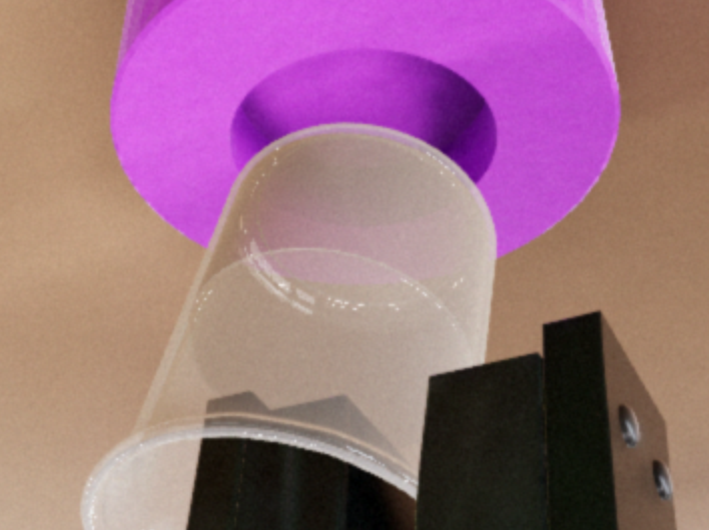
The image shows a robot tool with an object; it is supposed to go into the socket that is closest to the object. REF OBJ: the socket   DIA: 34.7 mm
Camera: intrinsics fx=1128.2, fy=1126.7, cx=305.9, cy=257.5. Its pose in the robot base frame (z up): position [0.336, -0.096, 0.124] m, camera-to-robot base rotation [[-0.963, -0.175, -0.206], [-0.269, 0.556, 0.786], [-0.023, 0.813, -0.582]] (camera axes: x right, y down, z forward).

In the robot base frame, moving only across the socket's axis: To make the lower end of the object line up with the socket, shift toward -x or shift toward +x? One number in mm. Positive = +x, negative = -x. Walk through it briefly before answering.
Move to the right ≈ 0.0 mm, along [-0.95, -0.31, 0.00]
Move further from the camera ≈ -1.9 mm, along [-0.31, 0.95, 0.00]
x: 0.0 × -0.95 + -1.9 × -0.31 = 0.6 mm
Answer: 0.6

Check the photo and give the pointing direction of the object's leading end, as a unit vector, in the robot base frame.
[-0.23, 0.16, -0.96]

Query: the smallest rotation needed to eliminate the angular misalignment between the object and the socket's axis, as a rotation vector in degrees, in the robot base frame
[-9, -13, 0]

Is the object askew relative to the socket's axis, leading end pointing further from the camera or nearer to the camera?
further

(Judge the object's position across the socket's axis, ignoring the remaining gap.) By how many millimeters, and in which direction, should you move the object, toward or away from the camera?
1.9 mm toward the camera

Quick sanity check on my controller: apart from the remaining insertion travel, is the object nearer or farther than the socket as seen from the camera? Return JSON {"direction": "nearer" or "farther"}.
{"direction": "farther"}

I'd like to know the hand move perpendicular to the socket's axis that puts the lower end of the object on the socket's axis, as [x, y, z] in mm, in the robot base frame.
[0.6, -1.8, 0.0]

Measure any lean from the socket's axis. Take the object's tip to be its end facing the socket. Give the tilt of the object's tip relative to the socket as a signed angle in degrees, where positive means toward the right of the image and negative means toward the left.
+9°
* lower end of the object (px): [362, 222]
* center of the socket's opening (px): [362, 146]
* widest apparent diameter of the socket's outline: 267 px
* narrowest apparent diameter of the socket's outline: 177 px
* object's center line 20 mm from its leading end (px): [334, 333]
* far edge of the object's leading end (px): [359, 313]
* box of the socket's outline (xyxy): [229, 48, 496, 226]
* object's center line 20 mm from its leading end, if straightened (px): [363, 359]
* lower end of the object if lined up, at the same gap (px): [362, 213]
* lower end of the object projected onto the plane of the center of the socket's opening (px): [362, 155]
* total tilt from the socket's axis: 16°
